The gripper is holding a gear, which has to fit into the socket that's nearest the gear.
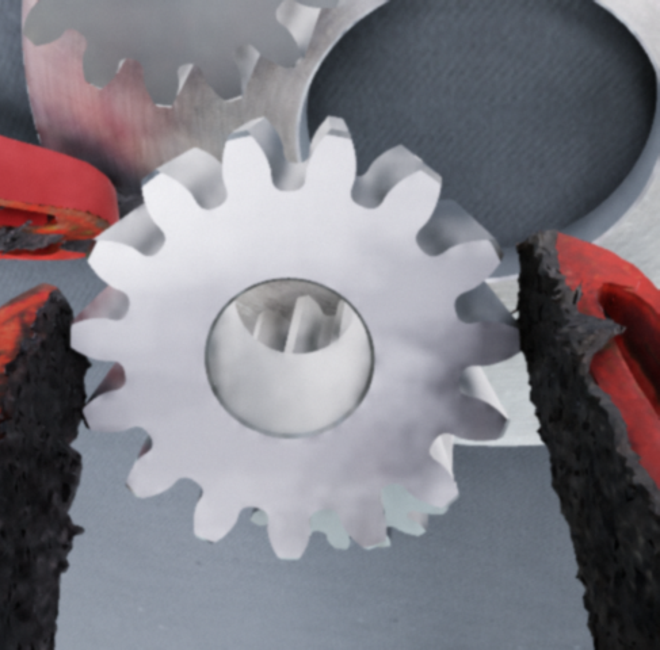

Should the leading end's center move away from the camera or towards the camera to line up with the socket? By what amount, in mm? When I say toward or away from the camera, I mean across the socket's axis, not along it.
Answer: 0.4 mm towards

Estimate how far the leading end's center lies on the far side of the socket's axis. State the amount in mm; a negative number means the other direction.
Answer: 0.4

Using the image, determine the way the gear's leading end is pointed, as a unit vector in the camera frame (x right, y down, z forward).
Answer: [0.11, -0.28, 0.95]

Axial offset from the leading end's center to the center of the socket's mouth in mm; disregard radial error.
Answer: 35.0 mm

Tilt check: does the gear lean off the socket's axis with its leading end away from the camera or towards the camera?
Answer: away

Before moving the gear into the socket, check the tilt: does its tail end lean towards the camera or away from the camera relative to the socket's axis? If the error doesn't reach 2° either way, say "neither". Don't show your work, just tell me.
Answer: towards

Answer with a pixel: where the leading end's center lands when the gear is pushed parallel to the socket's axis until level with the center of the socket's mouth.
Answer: [334, 138]

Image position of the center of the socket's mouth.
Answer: [470, 149]

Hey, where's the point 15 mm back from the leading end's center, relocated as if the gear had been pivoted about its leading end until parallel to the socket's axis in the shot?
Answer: [274, 385]

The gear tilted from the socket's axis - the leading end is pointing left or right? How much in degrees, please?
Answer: 6° left

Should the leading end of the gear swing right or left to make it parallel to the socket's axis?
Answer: right

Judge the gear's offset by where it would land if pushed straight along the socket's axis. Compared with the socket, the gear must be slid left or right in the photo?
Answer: Right

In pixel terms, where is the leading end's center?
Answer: [296, 293]
